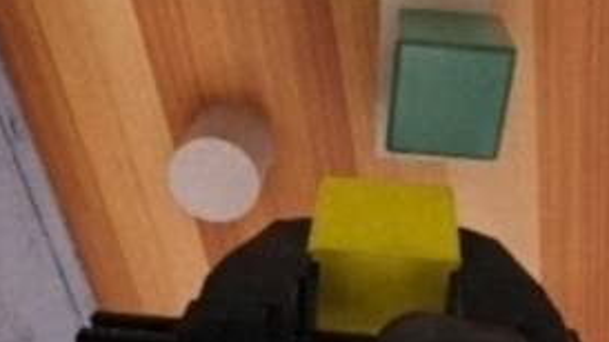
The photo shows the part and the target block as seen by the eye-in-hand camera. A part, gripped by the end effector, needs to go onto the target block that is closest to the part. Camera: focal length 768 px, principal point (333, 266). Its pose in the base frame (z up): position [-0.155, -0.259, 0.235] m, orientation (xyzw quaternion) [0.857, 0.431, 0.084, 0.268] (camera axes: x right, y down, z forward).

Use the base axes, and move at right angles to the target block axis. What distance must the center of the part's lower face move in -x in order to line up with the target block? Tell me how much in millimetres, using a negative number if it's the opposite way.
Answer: +8.5
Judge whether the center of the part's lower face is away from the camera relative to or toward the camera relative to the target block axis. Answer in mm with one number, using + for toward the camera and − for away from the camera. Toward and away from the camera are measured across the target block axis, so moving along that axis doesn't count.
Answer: -20.8
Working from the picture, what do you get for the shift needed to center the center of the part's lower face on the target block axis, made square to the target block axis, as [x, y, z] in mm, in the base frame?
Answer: [-8.5, 24.5, 0.0]
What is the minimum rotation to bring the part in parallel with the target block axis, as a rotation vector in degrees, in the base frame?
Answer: [0, -1, 0]
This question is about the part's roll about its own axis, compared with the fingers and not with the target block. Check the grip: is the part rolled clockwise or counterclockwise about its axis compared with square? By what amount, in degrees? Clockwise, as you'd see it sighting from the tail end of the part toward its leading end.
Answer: 0.5° clockwise
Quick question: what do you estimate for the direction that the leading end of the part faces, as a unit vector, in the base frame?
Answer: [-0.01, 0.01, -1.00]
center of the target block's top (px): (448, 103)
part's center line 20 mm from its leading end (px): (379, 284)
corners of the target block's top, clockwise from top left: (395, 39), (519, 49), (498, 163), (384, 153)
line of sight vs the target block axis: 20.5°
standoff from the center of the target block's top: 25.5 mm
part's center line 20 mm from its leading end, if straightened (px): (379, 283)
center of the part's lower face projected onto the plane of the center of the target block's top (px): (386, 184)
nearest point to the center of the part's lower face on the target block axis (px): (453, 147)
